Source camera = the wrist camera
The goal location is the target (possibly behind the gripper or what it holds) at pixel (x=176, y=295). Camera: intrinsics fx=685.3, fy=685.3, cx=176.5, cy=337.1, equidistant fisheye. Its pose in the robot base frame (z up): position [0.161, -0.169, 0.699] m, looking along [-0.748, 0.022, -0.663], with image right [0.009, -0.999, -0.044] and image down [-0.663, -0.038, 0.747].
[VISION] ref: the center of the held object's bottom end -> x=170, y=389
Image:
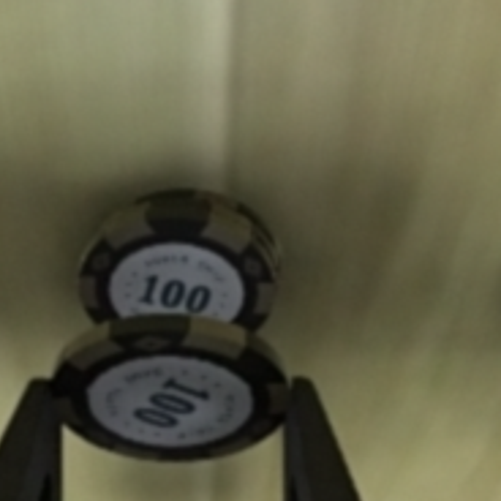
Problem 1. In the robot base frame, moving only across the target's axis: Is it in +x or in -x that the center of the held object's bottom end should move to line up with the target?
-x
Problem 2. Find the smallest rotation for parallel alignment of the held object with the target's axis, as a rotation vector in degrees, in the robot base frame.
[-1, 3, 0]
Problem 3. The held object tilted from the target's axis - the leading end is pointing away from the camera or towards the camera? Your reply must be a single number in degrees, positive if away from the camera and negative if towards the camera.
-3
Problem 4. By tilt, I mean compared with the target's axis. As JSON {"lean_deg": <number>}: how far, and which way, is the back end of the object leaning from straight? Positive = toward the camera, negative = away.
{"lean_deg": -3}
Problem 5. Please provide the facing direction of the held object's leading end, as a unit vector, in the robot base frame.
[0.06, 0.02, -1.00]
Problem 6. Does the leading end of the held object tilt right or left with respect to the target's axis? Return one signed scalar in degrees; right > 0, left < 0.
-1
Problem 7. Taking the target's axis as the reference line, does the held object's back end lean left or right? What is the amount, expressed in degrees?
Right, 1°
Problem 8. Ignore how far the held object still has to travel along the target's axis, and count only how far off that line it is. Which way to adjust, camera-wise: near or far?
Far.
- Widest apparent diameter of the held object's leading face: 240 px
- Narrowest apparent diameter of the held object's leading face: 135 px
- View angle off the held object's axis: 56°
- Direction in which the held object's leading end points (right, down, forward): [0.02, -0.79, 0.62]
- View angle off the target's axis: 45°
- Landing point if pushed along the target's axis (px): x=178, y=272
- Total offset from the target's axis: 6 mm
